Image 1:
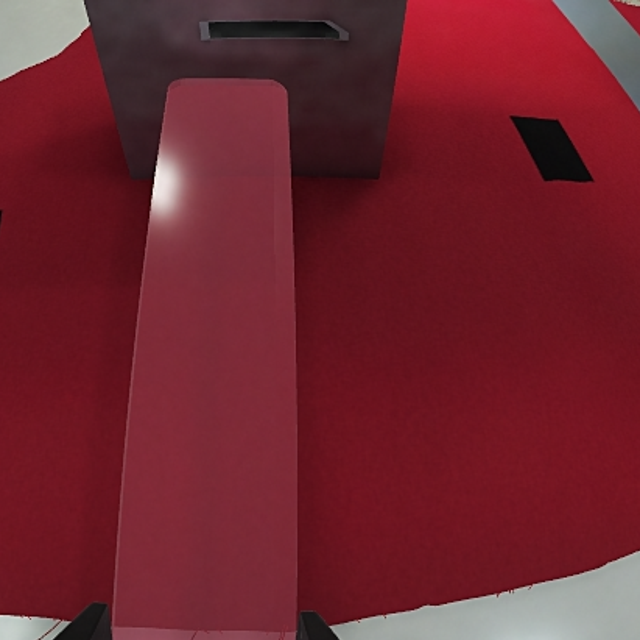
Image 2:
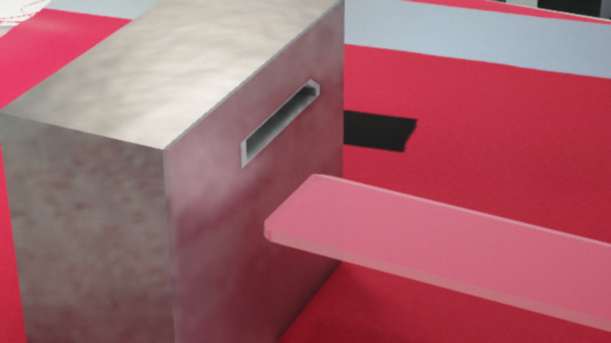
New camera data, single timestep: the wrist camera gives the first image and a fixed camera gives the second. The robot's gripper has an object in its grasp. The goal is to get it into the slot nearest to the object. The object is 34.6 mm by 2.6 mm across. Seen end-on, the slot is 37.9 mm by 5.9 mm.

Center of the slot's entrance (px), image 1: [274, 29]
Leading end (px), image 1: [228, 81]
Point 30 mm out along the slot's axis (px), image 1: [274, 86]
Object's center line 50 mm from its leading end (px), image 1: [222, 202]
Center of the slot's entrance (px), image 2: [282, 117]
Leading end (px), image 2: [289, 201]
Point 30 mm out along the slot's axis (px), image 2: [399, 141]
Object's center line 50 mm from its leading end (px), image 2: [494, 252]
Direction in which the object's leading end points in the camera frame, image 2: [-0.91, -0.22, 0.35]
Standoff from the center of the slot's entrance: 8.3 mm
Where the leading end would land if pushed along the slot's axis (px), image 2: [257, 193]
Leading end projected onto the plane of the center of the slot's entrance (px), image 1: [229, 66]
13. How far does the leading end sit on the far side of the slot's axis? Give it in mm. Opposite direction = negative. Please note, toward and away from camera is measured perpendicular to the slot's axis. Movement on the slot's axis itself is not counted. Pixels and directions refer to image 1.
14.9
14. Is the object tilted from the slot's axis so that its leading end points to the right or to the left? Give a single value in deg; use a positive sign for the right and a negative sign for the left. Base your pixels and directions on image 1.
-1
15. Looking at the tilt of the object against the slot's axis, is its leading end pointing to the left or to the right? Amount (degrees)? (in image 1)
Left, 1°
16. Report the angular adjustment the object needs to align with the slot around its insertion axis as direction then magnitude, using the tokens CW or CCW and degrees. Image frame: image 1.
CCW 3
